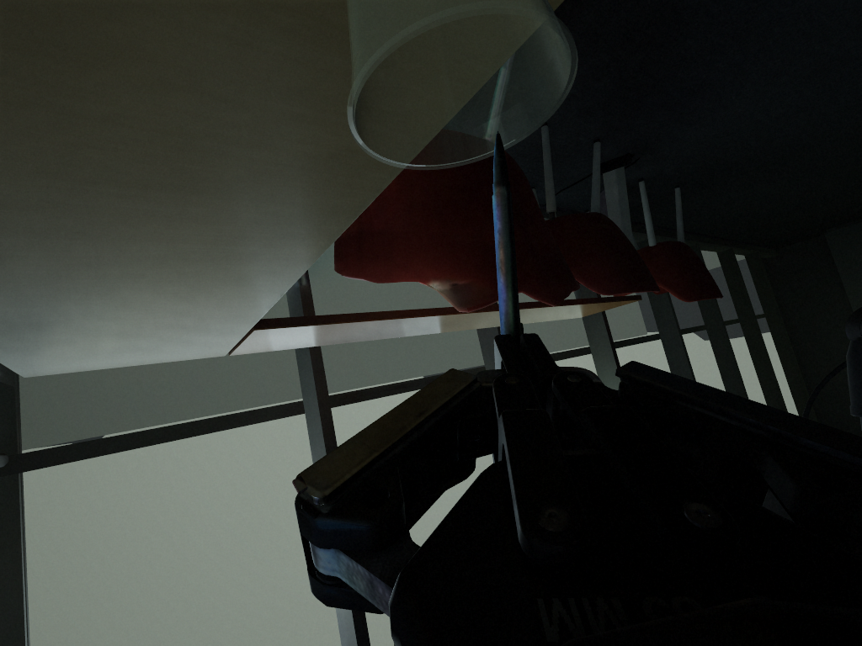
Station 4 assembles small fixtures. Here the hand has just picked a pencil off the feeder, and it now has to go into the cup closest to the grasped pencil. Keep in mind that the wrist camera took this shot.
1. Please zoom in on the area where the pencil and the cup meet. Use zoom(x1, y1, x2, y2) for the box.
zoom(190, 0, 710, 520)
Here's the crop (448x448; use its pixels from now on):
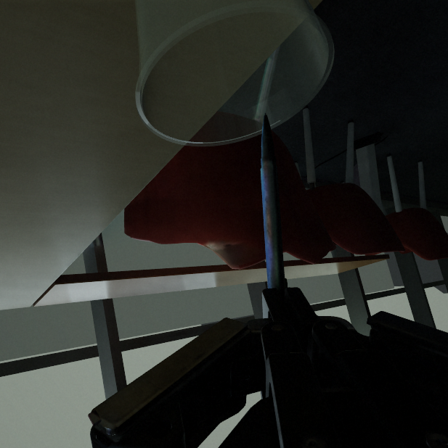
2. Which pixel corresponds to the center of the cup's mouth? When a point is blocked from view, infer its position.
(233, 93)
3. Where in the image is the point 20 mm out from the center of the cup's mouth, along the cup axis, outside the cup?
(242, 130)
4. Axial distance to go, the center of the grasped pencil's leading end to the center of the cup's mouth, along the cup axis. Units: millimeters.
2.4 mm
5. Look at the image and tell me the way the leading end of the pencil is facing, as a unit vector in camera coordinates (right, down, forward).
[-0.04, -0.99, 0.11]
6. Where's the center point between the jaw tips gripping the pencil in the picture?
(279, 305)
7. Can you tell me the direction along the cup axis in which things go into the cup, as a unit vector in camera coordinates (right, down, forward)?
[-0.20, -0.97, 0.15]
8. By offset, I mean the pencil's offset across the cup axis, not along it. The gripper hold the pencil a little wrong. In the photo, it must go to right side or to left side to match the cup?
Left side
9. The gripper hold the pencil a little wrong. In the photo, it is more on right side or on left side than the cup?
Right side
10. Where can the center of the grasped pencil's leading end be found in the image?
(265, 113)
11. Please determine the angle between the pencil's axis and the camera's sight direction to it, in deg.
59°
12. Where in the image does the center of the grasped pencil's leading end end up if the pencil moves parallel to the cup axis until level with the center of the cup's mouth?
(264, 109)
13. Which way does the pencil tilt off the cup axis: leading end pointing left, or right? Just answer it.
Right
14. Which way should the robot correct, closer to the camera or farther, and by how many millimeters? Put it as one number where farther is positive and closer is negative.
-21.3 mm
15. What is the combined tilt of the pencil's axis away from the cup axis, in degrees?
10°
